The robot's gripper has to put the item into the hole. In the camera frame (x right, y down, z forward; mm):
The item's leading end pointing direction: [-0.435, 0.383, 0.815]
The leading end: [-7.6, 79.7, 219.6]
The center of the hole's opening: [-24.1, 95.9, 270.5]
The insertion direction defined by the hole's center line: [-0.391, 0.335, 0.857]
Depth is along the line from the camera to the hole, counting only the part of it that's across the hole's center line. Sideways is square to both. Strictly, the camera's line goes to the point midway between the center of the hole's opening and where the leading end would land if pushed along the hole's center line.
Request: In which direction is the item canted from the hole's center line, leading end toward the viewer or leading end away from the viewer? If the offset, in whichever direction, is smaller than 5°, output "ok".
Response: ok
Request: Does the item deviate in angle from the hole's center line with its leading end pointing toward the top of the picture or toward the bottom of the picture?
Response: Down
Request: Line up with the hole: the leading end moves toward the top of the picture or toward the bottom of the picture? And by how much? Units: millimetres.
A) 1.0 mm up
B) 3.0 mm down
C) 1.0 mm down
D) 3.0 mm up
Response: D
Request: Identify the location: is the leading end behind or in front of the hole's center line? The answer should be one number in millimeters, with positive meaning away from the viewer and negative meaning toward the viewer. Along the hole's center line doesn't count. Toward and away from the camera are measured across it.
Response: -6.0
